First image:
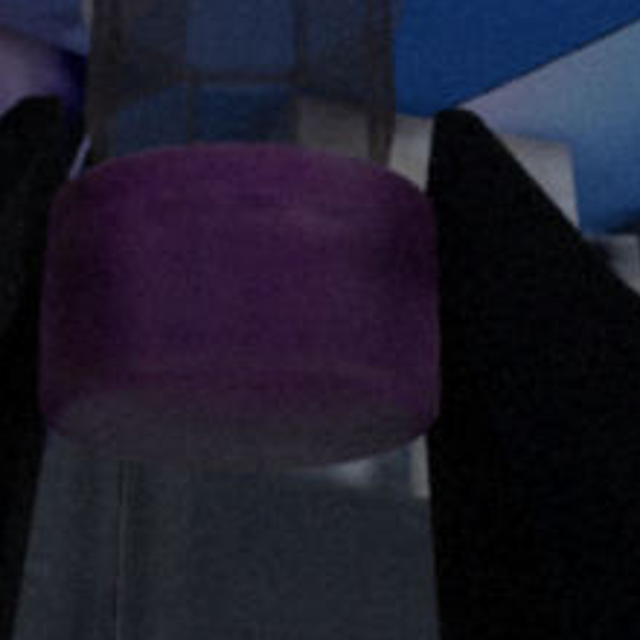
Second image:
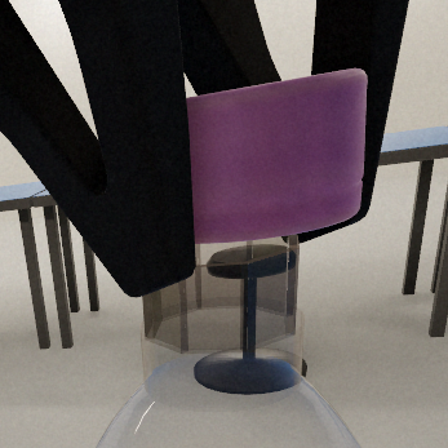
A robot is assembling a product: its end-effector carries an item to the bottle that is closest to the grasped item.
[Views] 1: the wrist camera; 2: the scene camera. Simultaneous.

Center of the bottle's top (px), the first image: [240, 146]
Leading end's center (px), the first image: [241, 224]
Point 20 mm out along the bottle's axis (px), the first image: [236, 394]
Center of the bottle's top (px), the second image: [218, 247]
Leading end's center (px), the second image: [242, 220]
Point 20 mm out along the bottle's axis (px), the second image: [217, 103]
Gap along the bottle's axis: 4.4 mm
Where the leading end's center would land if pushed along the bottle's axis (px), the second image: [242, 251]
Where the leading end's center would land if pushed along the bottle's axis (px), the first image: [242, 174]
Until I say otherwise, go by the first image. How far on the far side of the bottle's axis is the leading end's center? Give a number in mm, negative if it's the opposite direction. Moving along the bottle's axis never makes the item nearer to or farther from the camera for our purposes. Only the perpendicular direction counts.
5.2
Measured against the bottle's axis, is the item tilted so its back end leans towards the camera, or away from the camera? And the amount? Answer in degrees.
0°
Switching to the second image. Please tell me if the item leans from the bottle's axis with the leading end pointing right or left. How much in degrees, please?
0°
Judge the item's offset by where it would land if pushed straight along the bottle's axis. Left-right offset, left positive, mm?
-3.5 mm
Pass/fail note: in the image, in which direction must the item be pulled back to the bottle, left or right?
Left
